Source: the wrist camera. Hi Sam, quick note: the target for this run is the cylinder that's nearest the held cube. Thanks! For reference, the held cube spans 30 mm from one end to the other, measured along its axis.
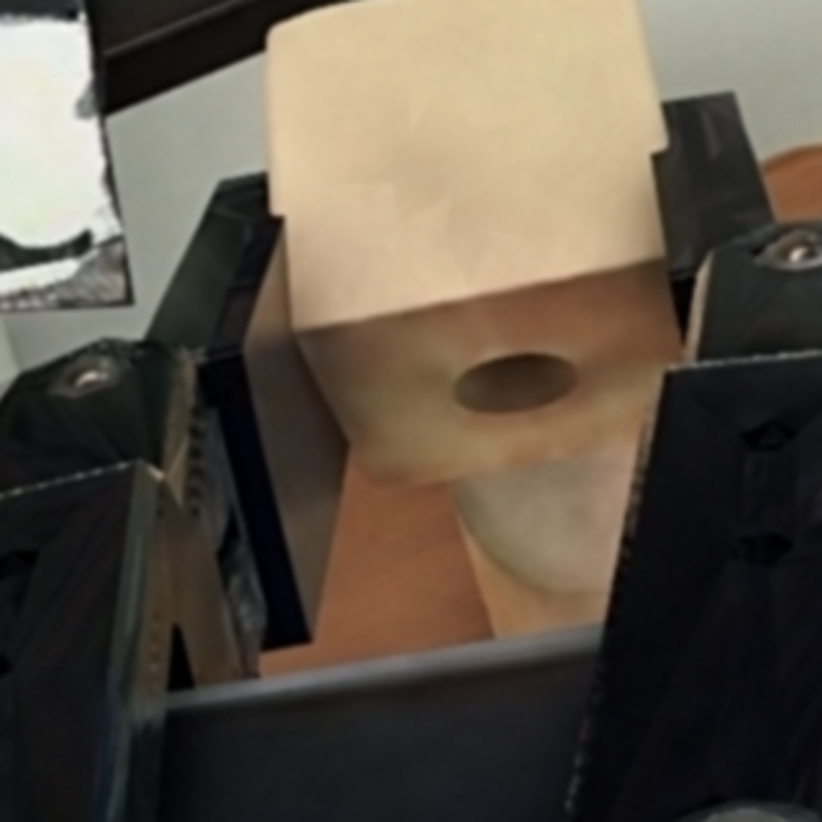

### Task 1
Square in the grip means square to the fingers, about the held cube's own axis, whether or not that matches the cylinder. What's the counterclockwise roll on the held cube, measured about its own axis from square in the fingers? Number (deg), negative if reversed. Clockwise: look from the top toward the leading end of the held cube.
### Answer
1
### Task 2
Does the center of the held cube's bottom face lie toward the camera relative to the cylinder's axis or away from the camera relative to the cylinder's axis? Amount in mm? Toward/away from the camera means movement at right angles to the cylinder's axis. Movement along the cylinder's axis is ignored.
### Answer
3.0 mm away
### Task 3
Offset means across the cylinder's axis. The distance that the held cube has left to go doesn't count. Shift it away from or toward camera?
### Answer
Toward
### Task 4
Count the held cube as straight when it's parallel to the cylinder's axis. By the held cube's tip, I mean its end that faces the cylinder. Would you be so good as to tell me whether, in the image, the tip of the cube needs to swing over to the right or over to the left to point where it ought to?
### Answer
It needs to swing 4° over to the left.
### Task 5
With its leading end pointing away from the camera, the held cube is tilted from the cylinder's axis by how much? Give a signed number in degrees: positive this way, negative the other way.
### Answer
-1
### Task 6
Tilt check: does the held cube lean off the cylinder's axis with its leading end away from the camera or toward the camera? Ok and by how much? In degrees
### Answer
1 degree toward
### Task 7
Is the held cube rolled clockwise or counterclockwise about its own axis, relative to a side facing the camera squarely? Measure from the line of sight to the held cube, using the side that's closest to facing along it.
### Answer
clockwise
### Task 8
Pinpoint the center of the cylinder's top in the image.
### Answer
[596, 443]
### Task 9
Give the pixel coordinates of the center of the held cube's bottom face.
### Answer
[524, 311]
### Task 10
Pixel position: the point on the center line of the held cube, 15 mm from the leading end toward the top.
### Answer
[494, 226]
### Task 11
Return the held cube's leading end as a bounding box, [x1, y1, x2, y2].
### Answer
[343, 141, 726, 497]
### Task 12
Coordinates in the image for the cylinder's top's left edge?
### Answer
[442, 469]
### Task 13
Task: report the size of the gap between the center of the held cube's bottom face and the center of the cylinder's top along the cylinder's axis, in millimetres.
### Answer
23.1
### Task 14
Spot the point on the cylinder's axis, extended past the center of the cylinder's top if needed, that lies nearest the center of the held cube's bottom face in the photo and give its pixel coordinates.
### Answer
[581, 334]
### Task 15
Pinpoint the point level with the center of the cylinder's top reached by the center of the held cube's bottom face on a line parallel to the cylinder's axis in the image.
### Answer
[545, 420]
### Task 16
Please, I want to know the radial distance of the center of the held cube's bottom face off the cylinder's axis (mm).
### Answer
5.4
